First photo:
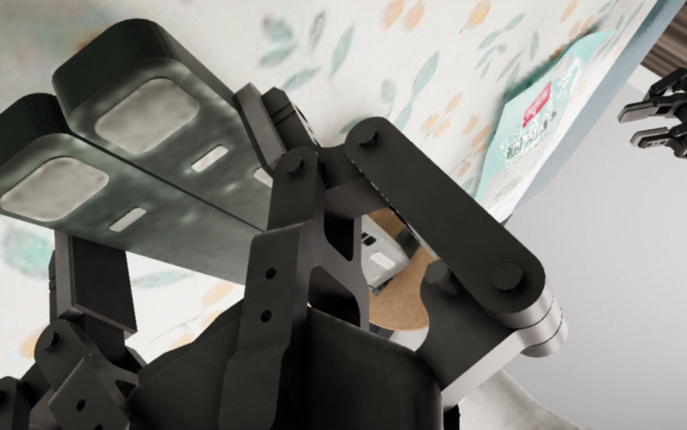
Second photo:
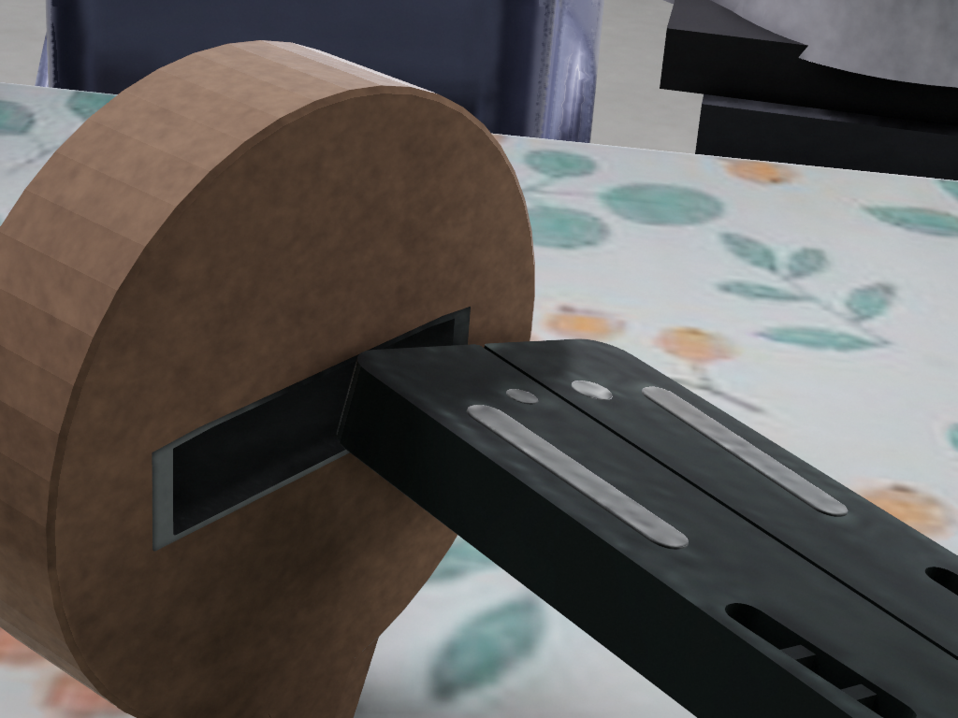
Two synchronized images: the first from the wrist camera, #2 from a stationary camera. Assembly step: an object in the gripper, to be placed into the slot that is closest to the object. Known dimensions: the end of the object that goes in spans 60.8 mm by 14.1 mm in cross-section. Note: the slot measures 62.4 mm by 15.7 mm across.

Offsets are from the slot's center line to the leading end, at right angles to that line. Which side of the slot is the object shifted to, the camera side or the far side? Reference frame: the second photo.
The far side, 24 mm.
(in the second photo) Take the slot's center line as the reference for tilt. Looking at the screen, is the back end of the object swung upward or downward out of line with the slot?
downward
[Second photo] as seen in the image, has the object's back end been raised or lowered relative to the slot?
it's been lowered.
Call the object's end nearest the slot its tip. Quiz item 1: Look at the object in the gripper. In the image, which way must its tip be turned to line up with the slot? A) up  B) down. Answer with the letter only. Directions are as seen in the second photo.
B
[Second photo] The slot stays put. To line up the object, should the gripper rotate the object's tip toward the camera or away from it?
Rotate the tip 6° toward the camera.
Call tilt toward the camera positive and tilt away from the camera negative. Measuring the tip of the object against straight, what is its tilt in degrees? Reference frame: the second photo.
-6°
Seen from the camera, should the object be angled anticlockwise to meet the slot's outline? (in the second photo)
Yes
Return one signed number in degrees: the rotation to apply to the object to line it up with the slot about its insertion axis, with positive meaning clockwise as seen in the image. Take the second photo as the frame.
-13
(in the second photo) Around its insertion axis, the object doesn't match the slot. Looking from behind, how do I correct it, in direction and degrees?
Counter-clockwise by 13°
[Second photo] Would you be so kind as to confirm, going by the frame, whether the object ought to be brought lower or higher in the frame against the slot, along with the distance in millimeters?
Lower, 16 mm
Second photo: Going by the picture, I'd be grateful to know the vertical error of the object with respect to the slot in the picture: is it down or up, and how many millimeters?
Up, 16 mm
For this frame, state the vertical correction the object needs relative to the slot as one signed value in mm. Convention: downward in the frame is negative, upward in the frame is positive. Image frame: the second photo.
-16 mm
